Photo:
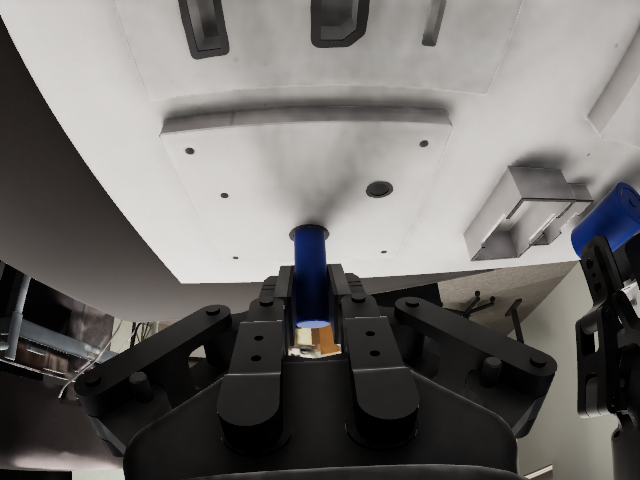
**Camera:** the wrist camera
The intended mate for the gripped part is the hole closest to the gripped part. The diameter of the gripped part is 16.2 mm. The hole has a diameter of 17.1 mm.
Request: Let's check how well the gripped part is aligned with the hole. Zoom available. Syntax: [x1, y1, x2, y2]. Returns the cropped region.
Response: [220, 180, 390, 350]
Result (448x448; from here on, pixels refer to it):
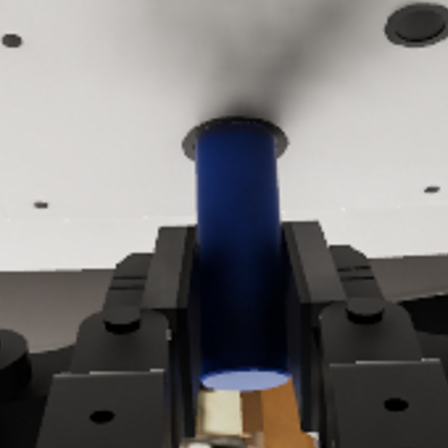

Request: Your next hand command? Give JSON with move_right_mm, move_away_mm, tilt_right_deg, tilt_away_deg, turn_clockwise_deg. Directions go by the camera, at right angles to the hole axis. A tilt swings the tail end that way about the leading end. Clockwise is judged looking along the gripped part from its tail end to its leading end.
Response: {"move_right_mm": 0.0, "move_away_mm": 2.6, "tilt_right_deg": 0, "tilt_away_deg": -2, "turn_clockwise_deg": 0}
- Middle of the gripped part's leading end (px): [235, 140]
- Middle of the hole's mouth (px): [235, 145]
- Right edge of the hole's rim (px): [278, 143]
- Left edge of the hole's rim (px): [193, 147]
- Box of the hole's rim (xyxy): [193, 123, 277, 166]
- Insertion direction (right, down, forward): [-0.05, -0.87, 0.49]
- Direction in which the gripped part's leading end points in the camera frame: [-0.05, -0.88, 0.47]

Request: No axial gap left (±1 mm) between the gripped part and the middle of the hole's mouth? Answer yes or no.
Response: Yes
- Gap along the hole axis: 0 mm
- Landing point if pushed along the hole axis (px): [235, 138]
